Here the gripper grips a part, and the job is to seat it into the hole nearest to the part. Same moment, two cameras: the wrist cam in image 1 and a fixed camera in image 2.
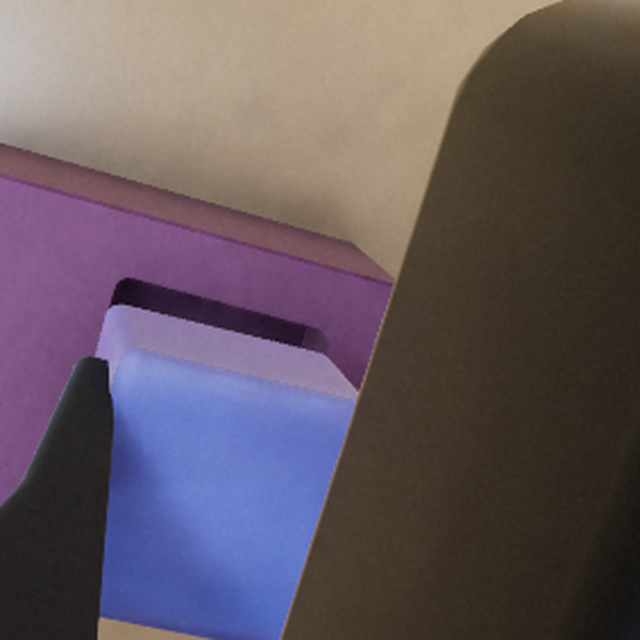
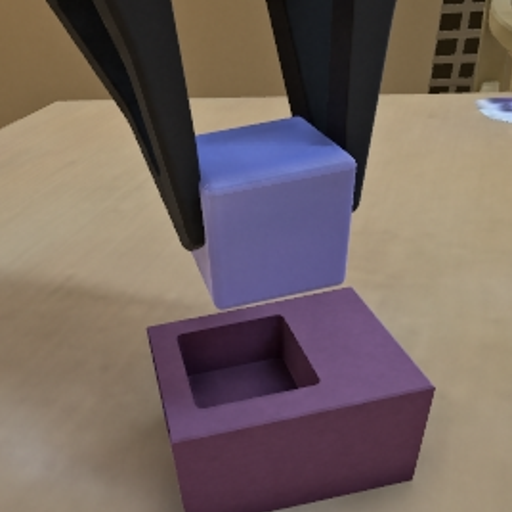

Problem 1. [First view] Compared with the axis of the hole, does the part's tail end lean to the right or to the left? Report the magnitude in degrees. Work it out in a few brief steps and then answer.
Leading end at [189, 442]
20 mm back along its center line: [209, 493]
If it were straight, that would be at [208, 497]
The difference has a component of 2.5 px to the right
At about 8.95 px/mm, that's 2.5 / 8.95 = 0.3 mm
Its tail end leans asin(0.3 / 20) = 1° that way, so its leading end points to the left
Answer: Right, 1°
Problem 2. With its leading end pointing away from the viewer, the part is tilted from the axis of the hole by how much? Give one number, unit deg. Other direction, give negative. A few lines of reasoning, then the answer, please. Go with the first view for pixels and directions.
If it were straight, the part would be seen about 19° from end-on
It's seen about 18° from end-on
Its tail end leans 19 - 18 = 1° toward the viewer, so its leading end points away from the viewer
Answer: 1
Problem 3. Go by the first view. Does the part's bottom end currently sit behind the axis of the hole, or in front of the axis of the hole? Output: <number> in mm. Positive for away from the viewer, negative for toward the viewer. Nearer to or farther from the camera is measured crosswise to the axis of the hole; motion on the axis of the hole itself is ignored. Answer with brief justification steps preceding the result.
The first view: leading end at [189, 442], hole at [194, 415]
The second view: leading end at [261, 267], hole at [243, 357]
Let g be the gap along the axis, d the offset away from the first view's camera, and s the offset to the right in the first view
s ≈ -1.8 mm
In the first view it looks 2.9 mm out along the axis: 0.31 g + 0.95 d + 0.01 s = 2.9
In the second view it looks 20.2 mm out along the axis: 0.8 g + 0.41 d - 0.44 s = 20.2
Solving: g = 27.2 mm, d = -5.8 mm
Answer: -5.8
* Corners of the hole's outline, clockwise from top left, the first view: [118, 274], [333, 332], [264, 545], [56, 496]
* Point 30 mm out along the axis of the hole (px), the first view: [220, 485]
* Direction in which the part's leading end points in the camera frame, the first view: [-0.13, -0.30, 0.94]
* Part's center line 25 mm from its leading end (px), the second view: [258, 152]
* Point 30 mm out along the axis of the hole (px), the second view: [236, 252]
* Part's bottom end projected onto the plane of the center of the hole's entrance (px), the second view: [264, 361]
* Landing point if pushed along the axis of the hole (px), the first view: [168, 382]
